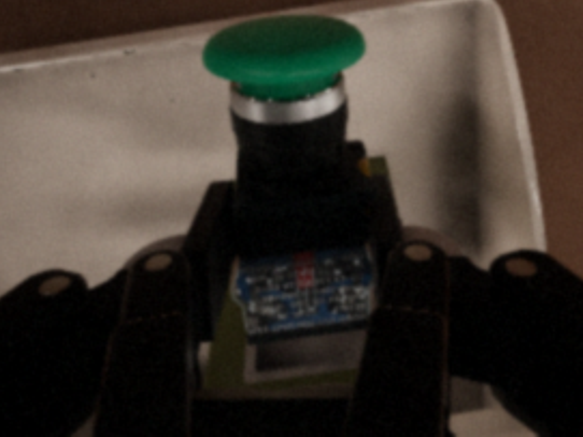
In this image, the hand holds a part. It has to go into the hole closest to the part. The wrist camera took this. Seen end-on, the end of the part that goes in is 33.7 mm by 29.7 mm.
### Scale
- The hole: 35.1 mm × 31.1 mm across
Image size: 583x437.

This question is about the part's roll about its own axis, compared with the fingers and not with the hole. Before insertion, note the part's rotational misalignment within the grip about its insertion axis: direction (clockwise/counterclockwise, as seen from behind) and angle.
Counterclockwise, 7°
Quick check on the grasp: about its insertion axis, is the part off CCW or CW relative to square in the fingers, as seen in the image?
CCW
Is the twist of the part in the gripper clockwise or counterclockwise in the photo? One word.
counterclockwise
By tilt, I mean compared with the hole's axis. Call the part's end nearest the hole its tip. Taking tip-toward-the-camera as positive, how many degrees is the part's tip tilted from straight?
8 degrees
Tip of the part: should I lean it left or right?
Right.
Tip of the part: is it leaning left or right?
Left.
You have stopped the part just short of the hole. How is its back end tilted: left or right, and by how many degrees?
Right, 7°
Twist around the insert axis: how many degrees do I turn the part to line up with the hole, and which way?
5°, clockwise
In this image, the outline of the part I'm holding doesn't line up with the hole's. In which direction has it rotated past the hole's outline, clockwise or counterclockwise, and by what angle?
Counterclockwise, 5°.
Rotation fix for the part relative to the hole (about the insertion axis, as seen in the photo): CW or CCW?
CW
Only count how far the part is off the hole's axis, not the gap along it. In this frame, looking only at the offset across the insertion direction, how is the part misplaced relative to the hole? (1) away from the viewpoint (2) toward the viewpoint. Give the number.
2
